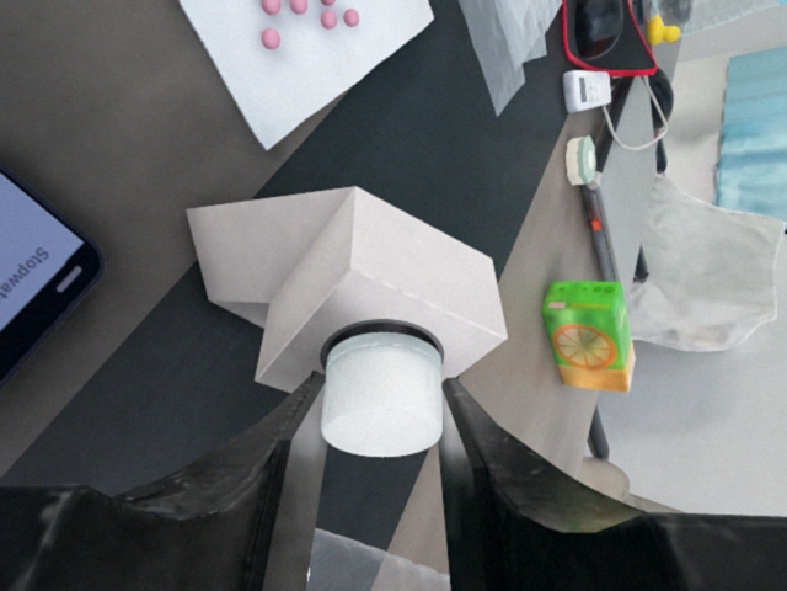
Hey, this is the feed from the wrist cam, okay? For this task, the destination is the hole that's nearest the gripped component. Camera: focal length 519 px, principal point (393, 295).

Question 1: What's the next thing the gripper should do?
Swing the gripped component's tail end 5 degrees closer to the camera, pivoting on its leading end. Move the gripped component 0.6 mm left and 1.8 mm farther from the camera. Then slide it straight in.
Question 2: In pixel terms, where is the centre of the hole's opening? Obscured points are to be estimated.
(382, 359)
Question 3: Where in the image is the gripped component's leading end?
(384, 364)
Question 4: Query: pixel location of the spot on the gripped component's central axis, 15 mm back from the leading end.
(382, 414)
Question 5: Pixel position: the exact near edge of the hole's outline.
(382, 322)
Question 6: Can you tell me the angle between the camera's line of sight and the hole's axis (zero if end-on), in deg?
54
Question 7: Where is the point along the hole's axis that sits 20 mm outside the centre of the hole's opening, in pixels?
(381, 422)
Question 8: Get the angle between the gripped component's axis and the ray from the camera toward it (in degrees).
60
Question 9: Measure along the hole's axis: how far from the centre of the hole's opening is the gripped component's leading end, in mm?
3.1 mm
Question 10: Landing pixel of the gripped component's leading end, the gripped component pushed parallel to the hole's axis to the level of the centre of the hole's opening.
(384, 355)
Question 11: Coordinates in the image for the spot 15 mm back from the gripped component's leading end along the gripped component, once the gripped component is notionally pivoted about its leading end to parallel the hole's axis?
(383, 412)
